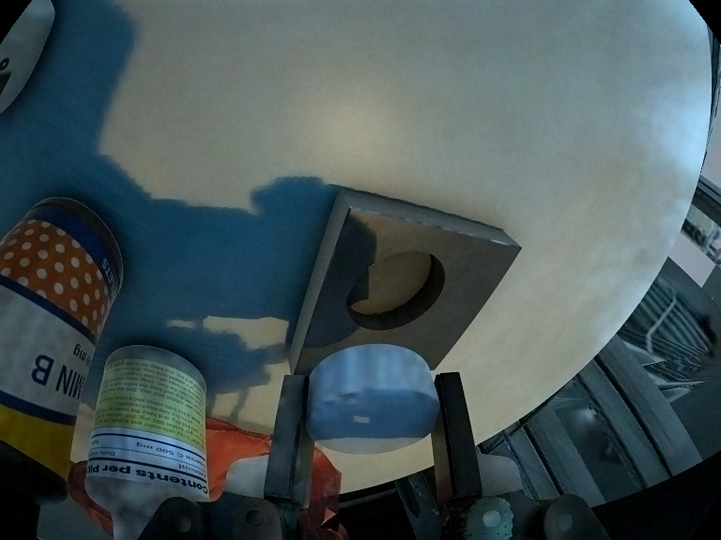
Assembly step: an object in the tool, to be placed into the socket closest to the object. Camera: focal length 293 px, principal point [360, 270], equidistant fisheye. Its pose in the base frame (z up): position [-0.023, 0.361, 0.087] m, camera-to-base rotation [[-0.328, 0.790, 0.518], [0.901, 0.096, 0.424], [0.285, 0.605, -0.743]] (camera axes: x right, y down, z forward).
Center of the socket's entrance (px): [398, 294]
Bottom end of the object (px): [370, 386]
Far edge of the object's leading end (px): [385, 415]
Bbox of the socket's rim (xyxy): [346, 250, 444, 330]
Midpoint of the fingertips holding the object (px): [373, 389]
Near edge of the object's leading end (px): [348, 347]
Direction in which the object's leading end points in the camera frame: [-0.08, -0.50, 0.86]
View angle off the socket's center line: 50°
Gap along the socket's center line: 30.5 mm
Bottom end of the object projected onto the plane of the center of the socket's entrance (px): [345, 319]
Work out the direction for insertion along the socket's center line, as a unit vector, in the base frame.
[0.00, 0.00, -1.00]
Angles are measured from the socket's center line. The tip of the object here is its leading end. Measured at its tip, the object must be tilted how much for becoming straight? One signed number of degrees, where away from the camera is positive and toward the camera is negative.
-13°
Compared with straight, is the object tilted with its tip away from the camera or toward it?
It's tilted with its tip away from the camera.
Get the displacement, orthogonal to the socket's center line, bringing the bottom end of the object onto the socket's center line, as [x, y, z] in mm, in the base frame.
[-14.1, 17.1, 0.0]
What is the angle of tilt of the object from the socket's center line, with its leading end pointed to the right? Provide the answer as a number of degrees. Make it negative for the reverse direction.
9
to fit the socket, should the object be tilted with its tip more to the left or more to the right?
left
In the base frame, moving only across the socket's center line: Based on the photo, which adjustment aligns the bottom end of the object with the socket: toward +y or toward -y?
+y
